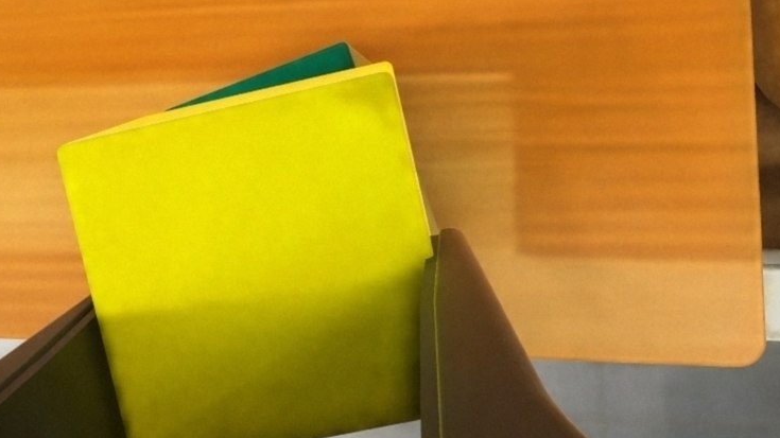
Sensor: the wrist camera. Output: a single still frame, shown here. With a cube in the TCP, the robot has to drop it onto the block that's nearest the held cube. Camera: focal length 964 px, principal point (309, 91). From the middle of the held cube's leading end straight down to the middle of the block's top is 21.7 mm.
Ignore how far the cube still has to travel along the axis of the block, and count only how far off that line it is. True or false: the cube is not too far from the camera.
True

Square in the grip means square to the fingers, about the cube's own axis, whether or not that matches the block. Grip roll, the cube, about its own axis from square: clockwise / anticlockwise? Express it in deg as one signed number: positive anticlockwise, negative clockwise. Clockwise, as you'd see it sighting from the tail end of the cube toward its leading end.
1

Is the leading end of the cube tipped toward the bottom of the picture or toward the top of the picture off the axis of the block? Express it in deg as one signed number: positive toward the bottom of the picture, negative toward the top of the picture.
-10

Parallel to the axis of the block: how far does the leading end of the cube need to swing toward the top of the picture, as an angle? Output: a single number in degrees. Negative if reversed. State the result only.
-10

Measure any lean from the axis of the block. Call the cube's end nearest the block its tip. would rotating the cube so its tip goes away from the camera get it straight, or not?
no

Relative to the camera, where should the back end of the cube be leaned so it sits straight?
Away from the camera

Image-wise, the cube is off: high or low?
Low

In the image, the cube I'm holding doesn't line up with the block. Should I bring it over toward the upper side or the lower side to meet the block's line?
upper

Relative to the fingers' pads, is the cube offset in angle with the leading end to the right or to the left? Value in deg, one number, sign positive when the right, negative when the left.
-5

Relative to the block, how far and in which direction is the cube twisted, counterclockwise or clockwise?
It's twisted 7° clockwise.

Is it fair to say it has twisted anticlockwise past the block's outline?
No
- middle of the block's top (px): (281, 171)
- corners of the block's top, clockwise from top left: (159, 108), (346, 38), (413, 241), (215, 305)
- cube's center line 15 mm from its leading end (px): (278, 243)
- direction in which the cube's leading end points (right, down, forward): [0.08, -0.06, 0.99]
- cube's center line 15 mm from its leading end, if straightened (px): (251, 214)
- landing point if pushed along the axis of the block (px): (337, 214)
